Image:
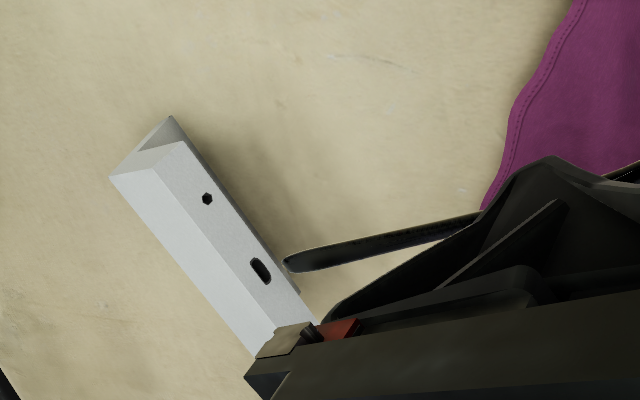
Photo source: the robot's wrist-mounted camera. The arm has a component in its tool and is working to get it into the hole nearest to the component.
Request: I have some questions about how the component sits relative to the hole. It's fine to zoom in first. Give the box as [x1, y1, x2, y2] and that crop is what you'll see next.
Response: [230, 220, 360, 350]
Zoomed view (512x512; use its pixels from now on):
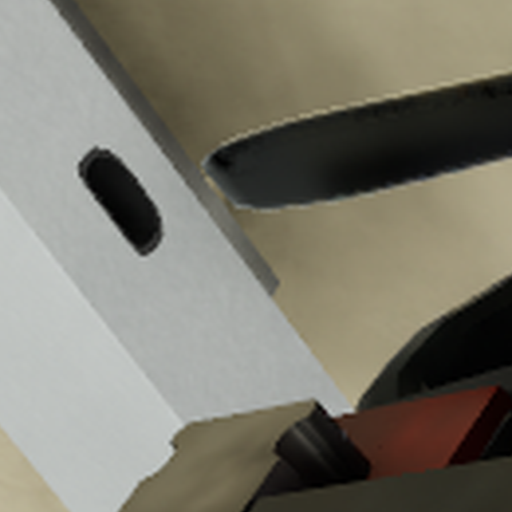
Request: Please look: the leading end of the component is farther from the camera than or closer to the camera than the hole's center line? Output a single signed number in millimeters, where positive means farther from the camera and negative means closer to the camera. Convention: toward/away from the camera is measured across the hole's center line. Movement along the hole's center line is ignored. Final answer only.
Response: 7
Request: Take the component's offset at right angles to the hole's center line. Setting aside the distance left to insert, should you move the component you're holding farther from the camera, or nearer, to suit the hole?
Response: Nearer
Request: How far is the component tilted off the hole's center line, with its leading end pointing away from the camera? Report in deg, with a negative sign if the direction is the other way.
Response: 2
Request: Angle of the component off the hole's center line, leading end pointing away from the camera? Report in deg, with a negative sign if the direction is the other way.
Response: 2
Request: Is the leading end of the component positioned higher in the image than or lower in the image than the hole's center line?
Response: Higher
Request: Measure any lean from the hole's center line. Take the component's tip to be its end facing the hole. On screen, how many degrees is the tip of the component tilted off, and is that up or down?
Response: 9°, down
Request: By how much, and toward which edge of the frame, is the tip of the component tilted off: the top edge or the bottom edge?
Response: 9° toward the bottom edge
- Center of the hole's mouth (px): [123, 198]
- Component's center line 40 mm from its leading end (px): [481, 114]
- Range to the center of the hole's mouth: 26.1 cm
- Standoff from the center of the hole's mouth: 4 mm
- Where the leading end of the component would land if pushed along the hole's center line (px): [188, 181]
